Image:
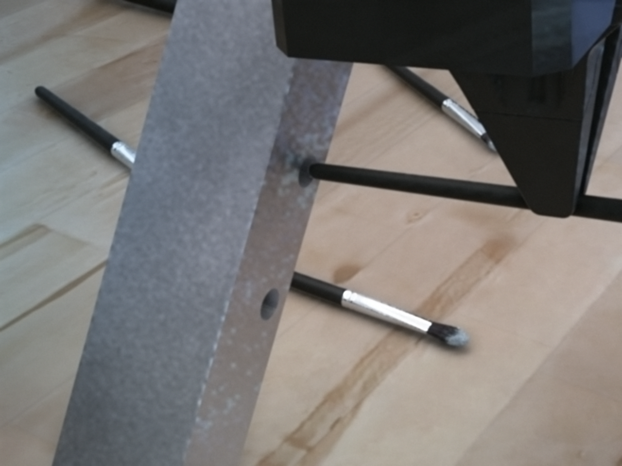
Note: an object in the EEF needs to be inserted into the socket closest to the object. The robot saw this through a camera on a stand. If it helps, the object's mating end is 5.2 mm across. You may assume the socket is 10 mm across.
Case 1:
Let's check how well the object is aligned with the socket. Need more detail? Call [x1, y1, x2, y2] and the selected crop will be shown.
[300, 90, 430, 220]
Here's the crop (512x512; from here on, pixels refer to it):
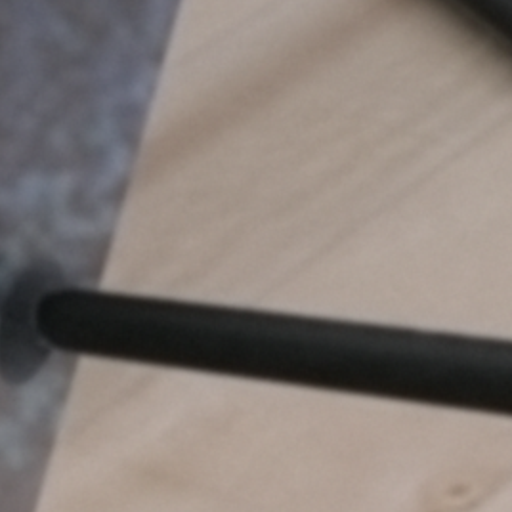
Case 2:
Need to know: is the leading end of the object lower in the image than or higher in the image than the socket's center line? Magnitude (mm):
higher, 0.5 mm
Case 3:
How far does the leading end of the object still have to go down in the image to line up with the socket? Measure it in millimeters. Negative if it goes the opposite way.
+0.5
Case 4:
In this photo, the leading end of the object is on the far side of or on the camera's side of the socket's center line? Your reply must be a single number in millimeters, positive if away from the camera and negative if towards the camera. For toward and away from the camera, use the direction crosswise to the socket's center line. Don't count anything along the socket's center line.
-0.3
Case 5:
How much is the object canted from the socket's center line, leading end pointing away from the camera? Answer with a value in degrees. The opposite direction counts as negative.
0
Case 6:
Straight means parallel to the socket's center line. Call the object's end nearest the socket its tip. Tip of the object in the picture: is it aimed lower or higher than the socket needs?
lower
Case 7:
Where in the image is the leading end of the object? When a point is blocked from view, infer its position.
[38, 316]
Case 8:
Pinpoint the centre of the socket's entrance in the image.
[31, 321]
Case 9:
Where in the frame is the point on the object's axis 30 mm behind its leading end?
[412, 364]
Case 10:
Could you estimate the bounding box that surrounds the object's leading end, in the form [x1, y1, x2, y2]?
[24, 287, 51, 345]
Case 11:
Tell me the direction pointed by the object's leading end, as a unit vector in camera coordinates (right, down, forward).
[-0.89, -0.13, 0.43]
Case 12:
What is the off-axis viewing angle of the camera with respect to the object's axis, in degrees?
64°
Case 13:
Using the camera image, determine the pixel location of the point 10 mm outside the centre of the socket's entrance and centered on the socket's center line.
[147, 359]
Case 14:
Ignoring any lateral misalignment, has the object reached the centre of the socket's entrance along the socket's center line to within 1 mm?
yes
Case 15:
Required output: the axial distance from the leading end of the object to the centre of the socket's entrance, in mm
0.6 mm
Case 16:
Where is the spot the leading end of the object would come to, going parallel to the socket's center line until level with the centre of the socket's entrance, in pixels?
[31, 314]
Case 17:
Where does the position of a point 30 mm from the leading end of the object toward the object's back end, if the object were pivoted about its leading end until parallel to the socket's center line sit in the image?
[395, 431]
